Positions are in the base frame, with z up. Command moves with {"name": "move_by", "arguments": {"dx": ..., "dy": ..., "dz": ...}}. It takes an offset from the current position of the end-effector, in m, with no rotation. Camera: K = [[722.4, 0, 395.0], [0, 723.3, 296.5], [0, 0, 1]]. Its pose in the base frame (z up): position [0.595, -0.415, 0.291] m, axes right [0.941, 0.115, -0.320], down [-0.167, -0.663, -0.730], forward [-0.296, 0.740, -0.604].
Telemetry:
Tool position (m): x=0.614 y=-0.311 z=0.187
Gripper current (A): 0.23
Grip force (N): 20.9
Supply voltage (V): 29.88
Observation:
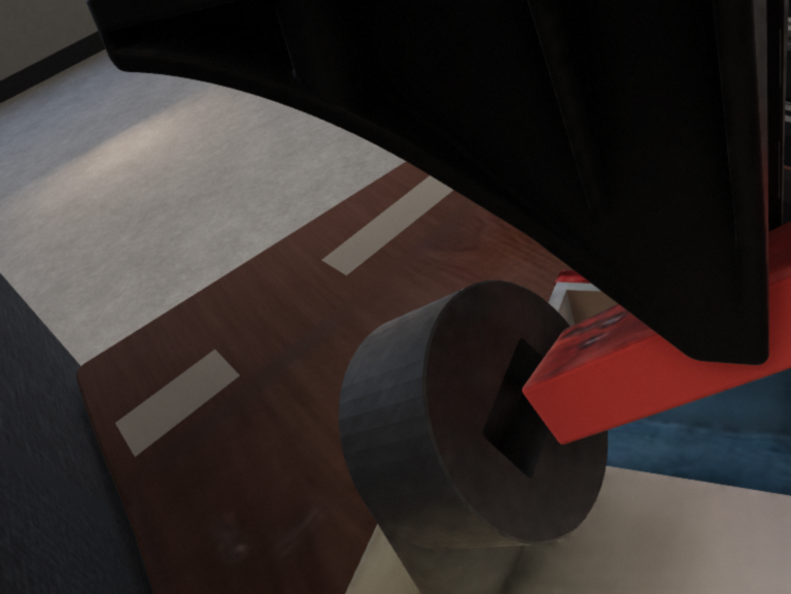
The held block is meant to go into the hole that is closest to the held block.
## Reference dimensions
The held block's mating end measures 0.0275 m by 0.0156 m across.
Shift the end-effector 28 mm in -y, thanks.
{"name": "move_by", "arguments": {"dx": 0.000, "dy": -0.028, "dz": 0.000}}
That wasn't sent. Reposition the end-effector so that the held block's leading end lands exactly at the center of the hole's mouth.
{"name": "move_by", "arguments": {"dx": -0.008, "dy": -0.004, "dz": -0.001}}
